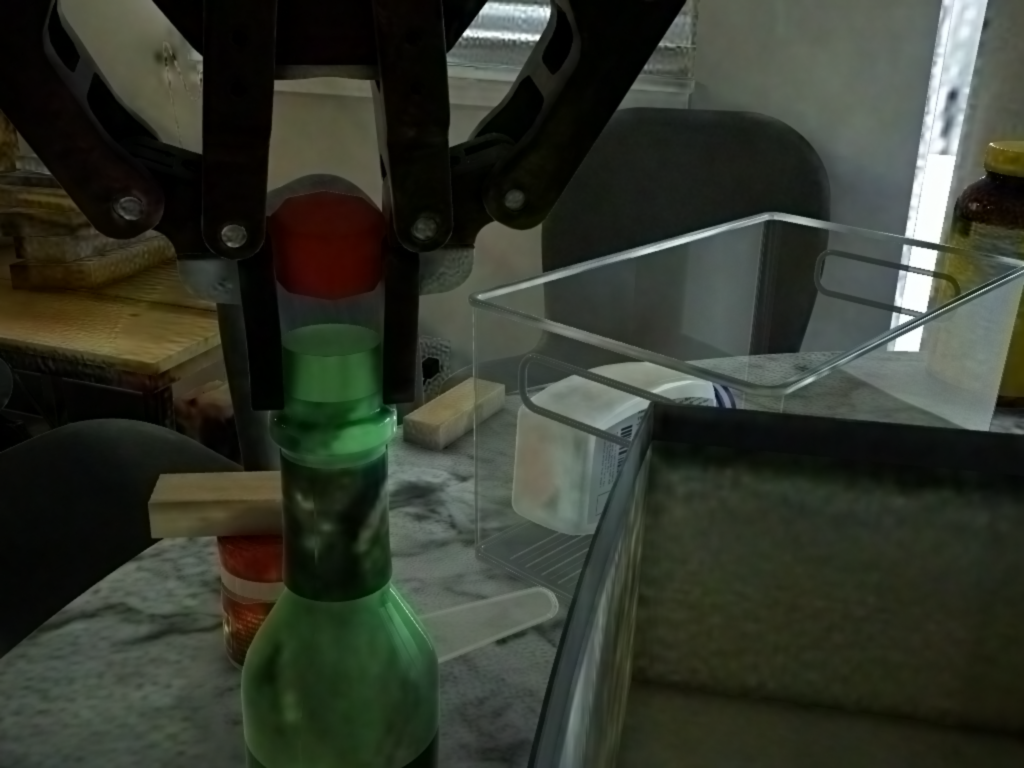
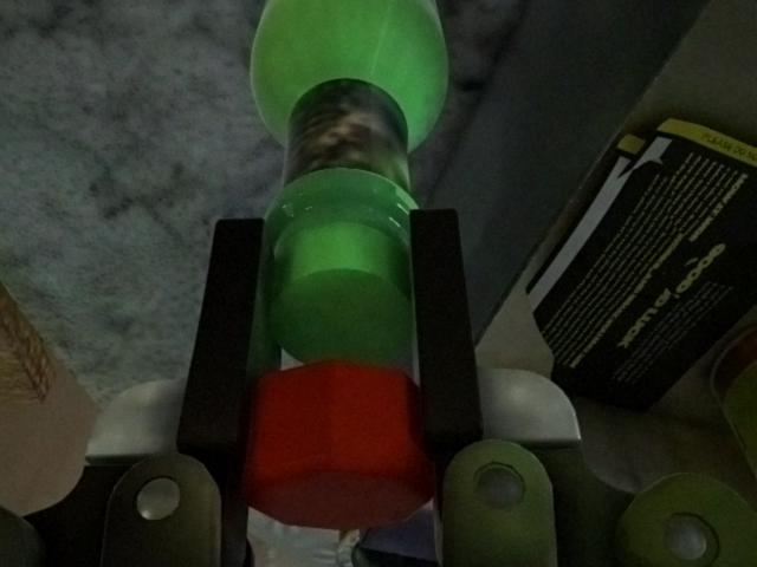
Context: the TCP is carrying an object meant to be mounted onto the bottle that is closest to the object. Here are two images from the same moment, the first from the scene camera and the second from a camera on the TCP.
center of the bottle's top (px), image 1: (331, 339)
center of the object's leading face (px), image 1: (328, 270)
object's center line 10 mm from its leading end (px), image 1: (327, 228)
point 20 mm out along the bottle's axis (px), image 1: (328, 249)
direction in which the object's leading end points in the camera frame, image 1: [-0.07, 0.82, 0.57]
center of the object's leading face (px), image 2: (339, 404)
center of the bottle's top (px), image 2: (342, 324)
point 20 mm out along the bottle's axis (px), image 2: (339, 430)
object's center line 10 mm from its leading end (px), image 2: (338, 476)
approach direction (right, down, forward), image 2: [-0.02, -0.64, 0.77]
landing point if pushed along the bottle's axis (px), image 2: (342, 325)
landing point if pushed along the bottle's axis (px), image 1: (330, 339)

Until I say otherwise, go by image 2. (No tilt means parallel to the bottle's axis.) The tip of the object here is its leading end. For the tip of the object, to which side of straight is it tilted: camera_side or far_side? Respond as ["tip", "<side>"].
["tip", "camera_side"]

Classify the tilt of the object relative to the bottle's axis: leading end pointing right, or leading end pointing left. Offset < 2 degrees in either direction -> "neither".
neither
